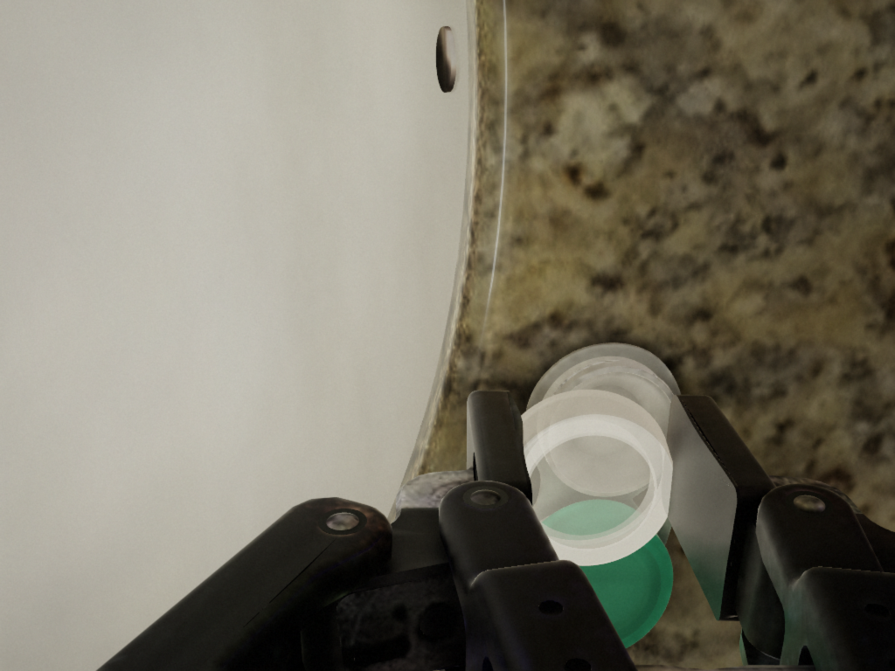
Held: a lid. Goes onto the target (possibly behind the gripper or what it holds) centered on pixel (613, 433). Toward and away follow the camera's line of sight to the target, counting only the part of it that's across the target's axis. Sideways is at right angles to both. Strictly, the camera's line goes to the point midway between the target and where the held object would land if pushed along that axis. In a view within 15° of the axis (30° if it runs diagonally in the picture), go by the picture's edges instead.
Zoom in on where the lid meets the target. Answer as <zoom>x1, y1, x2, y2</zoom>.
<zoom>420, 280, 760, 620</zoom>
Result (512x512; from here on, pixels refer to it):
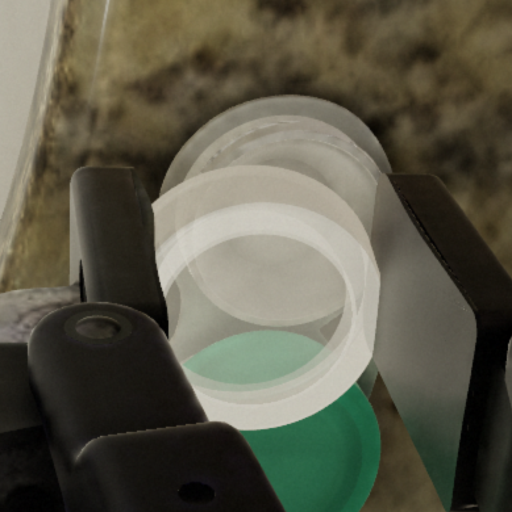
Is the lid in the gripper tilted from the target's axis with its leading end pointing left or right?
right
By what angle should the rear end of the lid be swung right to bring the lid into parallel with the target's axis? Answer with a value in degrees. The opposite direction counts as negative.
4.9
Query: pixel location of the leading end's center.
(243, 285)
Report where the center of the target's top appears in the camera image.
(290, 231)
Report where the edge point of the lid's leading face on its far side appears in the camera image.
(304, 382)
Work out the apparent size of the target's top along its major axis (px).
215 px
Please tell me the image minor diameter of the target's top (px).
189 px
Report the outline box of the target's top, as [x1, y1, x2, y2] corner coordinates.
[184, 130, 393, 327]
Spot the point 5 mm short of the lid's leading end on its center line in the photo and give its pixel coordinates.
(250, 305)
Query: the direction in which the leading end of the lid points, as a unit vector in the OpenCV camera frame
[-0.03, -0.34, 0.94]
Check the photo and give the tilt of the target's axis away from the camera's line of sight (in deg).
28.6 degrees
